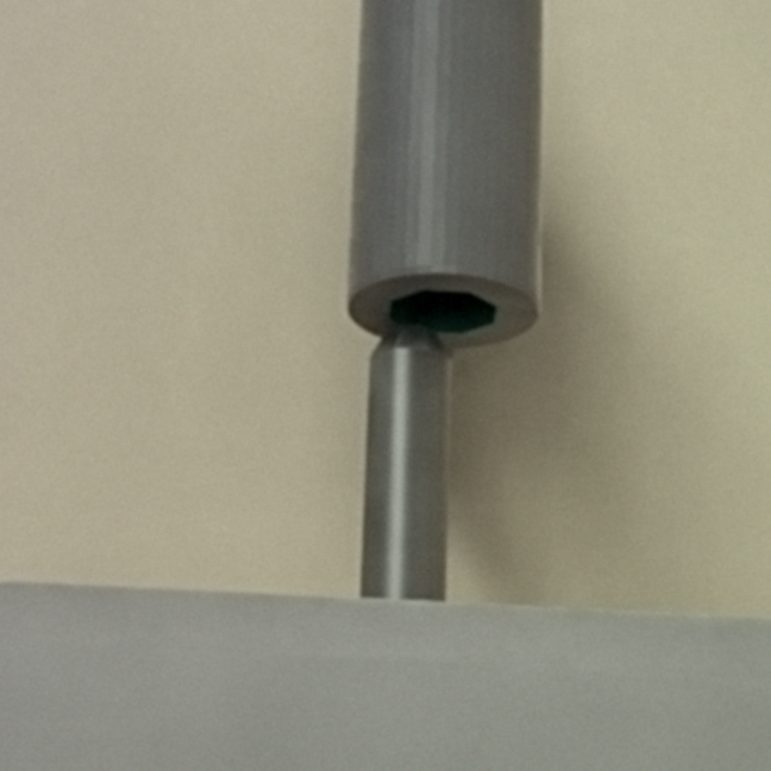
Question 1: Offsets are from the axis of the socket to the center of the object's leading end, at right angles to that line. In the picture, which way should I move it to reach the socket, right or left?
right
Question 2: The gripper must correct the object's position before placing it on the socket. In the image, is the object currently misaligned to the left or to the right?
To the left
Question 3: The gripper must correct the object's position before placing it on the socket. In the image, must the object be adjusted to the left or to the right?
To the right
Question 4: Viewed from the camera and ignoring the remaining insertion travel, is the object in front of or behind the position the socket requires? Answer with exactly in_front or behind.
behind
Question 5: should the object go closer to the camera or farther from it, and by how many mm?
closer to the camera, 3.7 mm
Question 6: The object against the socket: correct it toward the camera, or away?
toward the camera
